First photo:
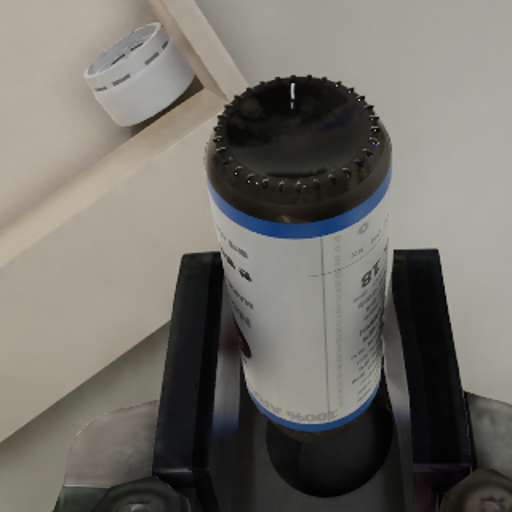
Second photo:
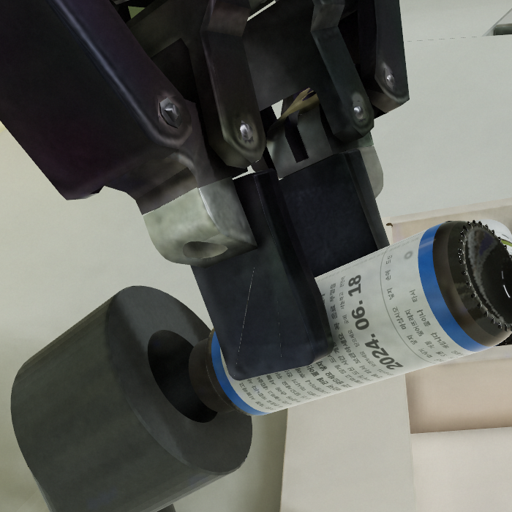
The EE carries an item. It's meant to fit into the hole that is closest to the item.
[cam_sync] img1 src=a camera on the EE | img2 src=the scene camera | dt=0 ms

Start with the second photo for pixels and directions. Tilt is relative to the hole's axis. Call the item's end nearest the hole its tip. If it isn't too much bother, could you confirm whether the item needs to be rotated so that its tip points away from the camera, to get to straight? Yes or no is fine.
No

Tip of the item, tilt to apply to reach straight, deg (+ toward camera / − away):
14.8°

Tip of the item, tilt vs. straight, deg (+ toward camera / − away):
-14.8°

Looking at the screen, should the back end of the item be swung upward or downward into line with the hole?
upward

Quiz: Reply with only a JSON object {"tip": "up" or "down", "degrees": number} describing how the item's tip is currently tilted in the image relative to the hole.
{"tip": "up", "degrees": 8.2}

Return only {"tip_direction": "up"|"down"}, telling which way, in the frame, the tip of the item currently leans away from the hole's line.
{"tip_direction": "up"}

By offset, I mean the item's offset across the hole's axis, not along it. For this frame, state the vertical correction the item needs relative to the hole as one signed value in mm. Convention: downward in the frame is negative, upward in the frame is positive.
+4 mm

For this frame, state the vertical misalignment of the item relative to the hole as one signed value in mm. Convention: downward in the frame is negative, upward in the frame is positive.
-4 mm
